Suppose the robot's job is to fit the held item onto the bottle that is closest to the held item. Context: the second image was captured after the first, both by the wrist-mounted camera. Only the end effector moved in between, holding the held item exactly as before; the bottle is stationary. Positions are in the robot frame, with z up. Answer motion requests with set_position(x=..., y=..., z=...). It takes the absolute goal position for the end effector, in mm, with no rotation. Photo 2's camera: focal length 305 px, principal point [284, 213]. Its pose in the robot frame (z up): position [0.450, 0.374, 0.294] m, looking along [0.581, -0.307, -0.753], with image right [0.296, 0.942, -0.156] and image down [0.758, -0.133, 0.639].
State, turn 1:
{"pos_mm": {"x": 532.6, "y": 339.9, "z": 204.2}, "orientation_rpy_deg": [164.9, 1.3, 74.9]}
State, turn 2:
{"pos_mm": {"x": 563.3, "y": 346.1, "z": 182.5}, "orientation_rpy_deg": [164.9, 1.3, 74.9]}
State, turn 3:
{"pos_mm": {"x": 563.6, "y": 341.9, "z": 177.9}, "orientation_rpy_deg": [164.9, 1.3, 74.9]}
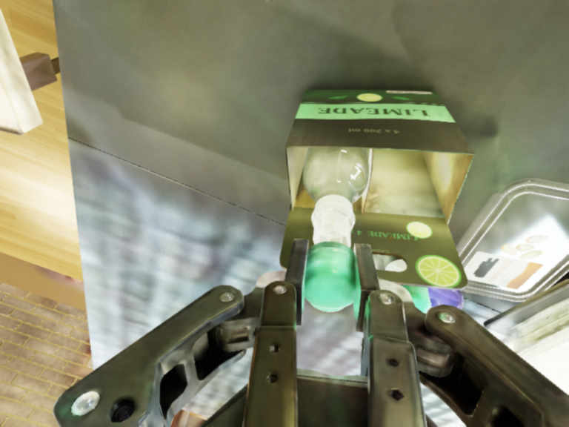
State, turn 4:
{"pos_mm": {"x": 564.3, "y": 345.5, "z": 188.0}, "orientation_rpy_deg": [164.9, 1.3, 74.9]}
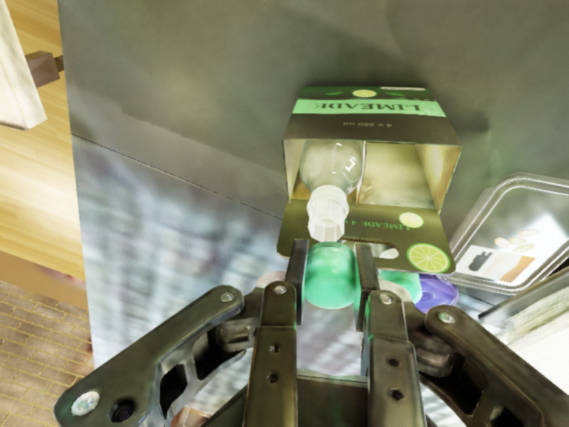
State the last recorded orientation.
[164.9, 1.3, 74.9]

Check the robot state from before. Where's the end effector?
{"x": 564.3, "y": 345.5, "z": 188.0}

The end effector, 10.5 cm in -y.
set_position(x=564.3, y=240.5, z=188.0)
